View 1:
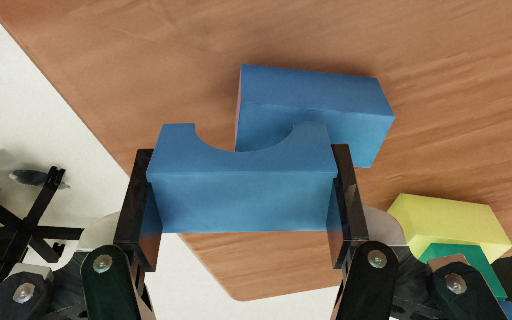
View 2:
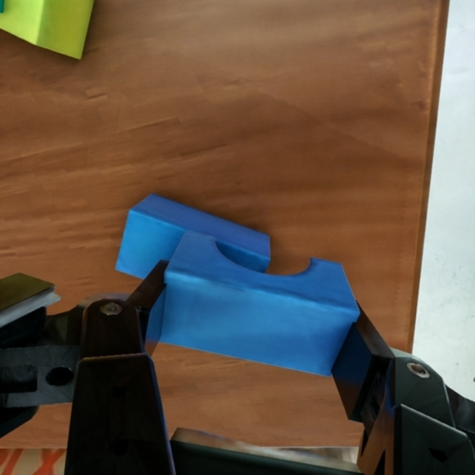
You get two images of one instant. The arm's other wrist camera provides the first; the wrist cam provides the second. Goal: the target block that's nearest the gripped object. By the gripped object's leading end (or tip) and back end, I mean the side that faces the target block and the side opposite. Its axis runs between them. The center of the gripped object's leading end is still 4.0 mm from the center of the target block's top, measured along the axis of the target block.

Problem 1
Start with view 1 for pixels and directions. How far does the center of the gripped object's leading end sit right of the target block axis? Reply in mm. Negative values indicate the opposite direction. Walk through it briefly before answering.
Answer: Leading end at [244, 151], target block at [311, 138]
Gap along the axis ≈ 4.0 mm
Pushed straight on, it lands at [244, 145]
Its miss has a component of 67.3 px left
Scale that way ≈ 2.48 px/mm
Offset = 67.3 / 2.48 = 27.1 mm
So: -27.1
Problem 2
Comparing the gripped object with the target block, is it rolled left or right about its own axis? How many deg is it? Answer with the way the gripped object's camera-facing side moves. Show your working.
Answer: Across its leading end, its midline runs from [168, 153] to [320, 150]
Matched to the target block, that would run from [167, 144] to [318, 158]
So it's rolled about 8° left
So: left, 8 degrees
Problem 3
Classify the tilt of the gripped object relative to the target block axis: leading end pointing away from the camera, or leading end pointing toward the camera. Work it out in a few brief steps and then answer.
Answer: If it were straight, the gripped object would be seen about 43° from end-on
It's seen about 38° from end-on
Its back end leans 43 - 38 = 5° toward the camera, so its leading end points away from the camera
So: away
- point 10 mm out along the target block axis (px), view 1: [314, 155]
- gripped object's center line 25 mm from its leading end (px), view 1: [243, 196]
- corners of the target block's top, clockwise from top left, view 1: [240, 101], [397, 116], [371, 169], [233, 158]
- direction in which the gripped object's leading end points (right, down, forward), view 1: [-0.01, -0.63, 0.78]
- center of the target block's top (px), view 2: [190, 265]
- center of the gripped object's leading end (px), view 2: [255, 277]
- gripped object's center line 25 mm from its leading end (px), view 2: [253, 319]
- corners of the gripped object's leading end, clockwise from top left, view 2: [185, 229], [341, 262], [318, 320], [177, 291]
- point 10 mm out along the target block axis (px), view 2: [185, 276]
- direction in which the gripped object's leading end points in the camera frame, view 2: [0.08, -0.44, 0.89]
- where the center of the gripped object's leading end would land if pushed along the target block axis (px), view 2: [256, 272]
